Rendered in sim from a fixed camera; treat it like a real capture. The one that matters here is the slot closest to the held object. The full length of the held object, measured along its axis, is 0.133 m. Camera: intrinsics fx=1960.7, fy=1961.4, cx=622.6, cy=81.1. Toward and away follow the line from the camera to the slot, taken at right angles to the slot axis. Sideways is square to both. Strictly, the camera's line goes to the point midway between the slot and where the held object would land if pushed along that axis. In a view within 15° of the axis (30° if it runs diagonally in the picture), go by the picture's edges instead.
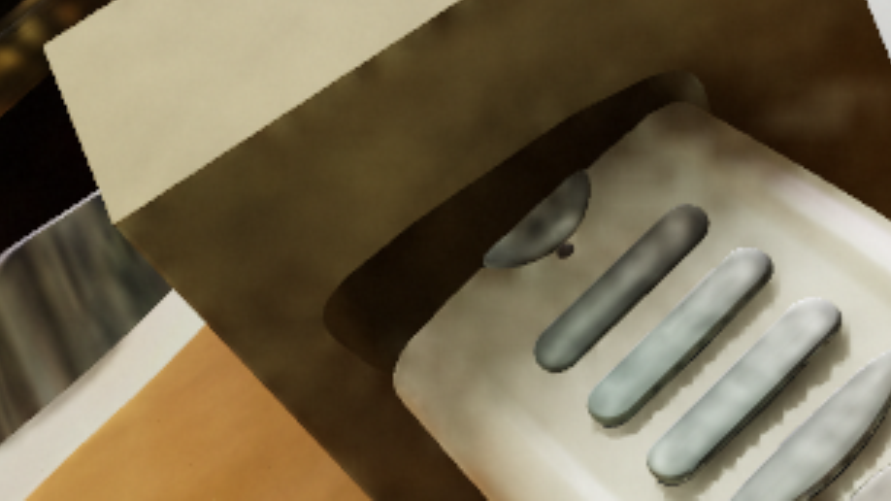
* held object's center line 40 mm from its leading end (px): [779, 445]
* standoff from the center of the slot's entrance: 6.5 mm
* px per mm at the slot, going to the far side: 5.7
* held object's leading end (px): [558, 265]
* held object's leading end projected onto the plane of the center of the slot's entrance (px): [536, 231]
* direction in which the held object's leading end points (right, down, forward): [-0.60, -0.40, 0.69]
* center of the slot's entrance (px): [533, 231]
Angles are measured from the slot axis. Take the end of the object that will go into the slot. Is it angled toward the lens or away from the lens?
Away from the lens
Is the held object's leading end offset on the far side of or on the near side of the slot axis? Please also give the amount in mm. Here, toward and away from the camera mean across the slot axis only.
far side, 0.3 mm
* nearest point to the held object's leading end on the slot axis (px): [555, 265]
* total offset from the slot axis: 0.4 mm
